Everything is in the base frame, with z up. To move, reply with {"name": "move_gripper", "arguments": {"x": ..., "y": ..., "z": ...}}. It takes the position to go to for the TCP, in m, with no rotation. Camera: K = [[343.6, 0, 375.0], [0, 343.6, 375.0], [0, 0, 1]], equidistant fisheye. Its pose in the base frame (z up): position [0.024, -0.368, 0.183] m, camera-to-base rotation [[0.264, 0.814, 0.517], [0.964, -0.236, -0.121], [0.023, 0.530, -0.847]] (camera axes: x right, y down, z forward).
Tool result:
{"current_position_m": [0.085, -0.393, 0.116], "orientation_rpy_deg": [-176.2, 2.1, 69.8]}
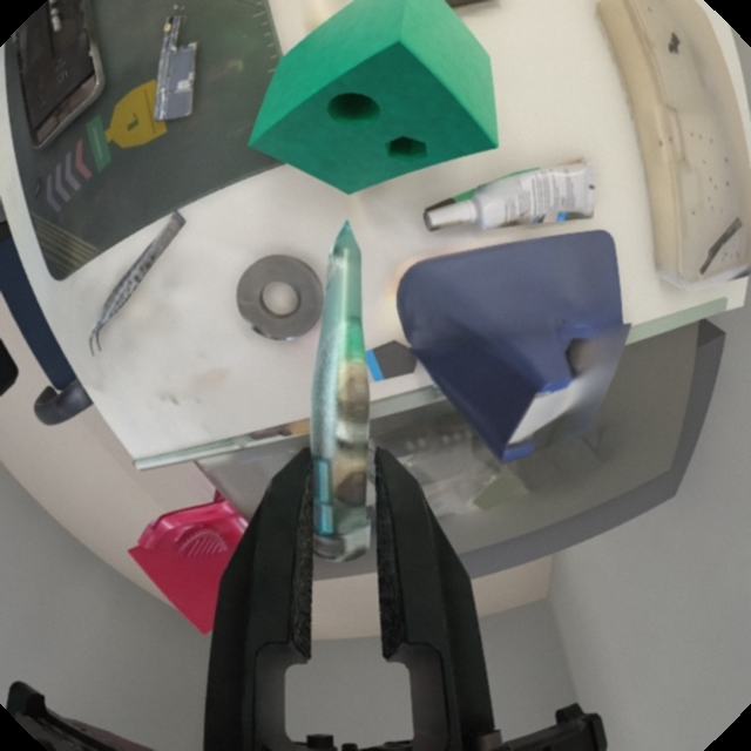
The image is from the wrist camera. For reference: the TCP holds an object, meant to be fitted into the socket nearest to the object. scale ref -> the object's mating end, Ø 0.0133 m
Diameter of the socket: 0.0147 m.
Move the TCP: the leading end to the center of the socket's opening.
{"name": "move_gripper", "arguments": {"x": 0.056, "y": -0.383, "z": 0.104}}
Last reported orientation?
[-176.2, 2.1, 69.8]
